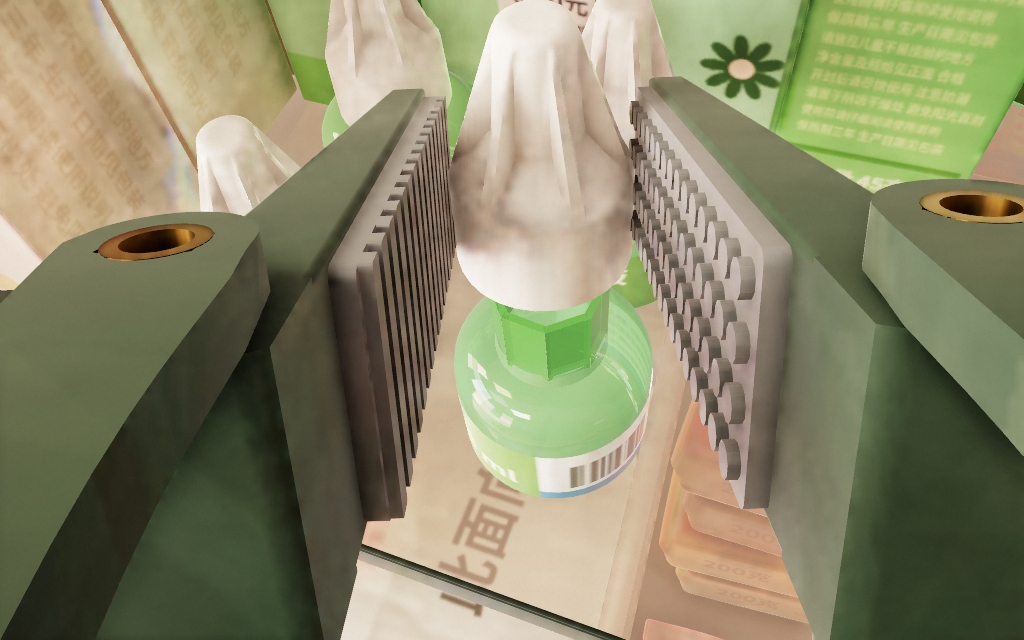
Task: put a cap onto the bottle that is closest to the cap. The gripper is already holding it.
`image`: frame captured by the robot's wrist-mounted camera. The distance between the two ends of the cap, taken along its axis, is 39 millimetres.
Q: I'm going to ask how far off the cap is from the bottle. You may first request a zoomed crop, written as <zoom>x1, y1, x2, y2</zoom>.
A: <zoom>290, 0, 920, 630</zoom>
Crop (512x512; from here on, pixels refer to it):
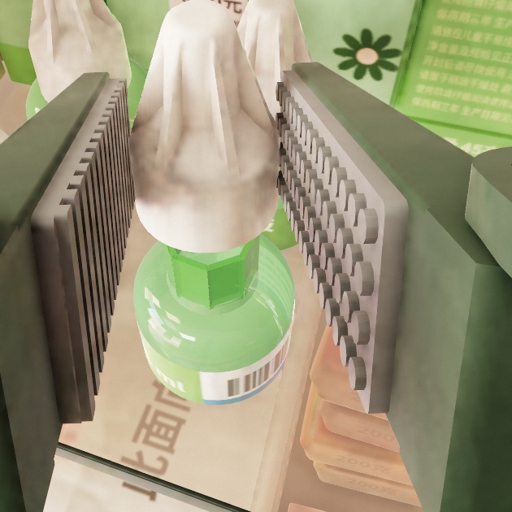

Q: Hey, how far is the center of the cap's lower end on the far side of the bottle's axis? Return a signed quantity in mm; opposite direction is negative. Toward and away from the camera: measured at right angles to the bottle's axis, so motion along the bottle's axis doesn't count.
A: -5.4

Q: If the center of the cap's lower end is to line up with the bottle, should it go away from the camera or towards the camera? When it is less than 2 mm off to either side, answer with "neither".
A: away

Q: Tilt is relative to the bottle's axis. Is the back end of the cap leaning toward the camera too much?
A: No

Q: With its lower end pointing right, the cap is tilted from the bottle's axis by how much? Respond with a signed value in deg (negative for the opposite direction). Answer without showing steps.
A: -0.6

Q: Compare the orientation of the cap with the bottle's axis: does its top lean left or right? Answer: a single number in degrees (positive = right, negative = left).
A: 0.6
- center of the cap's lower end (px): (206, 198)
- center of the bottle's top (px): (209, 228)
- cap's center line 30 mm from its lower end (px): (200, 66)
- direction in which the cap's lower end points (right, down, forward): [0.06, 0.61, 0.79]
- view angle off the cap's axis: 42.9°
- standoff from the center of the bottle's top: 17.3 mm
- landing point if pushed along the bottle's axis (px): (209, 249)
